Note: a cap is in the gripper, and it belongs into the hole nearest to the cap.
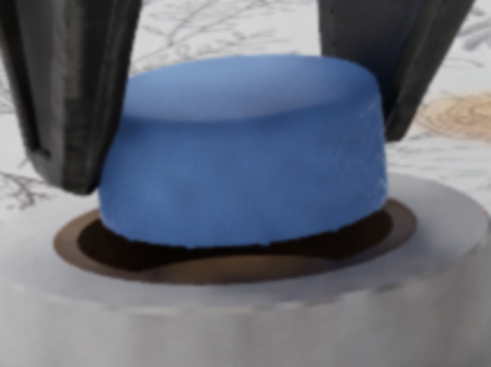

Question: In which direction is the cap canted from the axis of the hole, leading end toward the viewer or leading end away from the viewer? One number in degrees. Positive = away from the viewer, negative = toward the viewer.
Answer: 0
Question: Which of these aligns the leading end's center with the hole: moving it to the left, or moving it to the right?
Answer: left
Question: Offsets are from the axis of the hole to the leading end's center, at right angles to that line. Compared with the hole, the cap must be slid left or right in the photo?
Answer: Left
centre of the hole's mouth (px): (234, 230)
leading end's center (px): (244, 205)
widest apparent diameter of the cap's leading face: 289 px
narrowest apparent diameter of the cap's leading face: 80 px
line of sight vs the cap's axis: 74°
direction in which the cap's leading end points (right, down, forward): [0.10, 0.96, 0.25]
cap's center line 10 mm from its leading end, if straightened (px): (239, 120)
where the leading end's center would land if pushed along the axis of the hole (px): (246, 233)
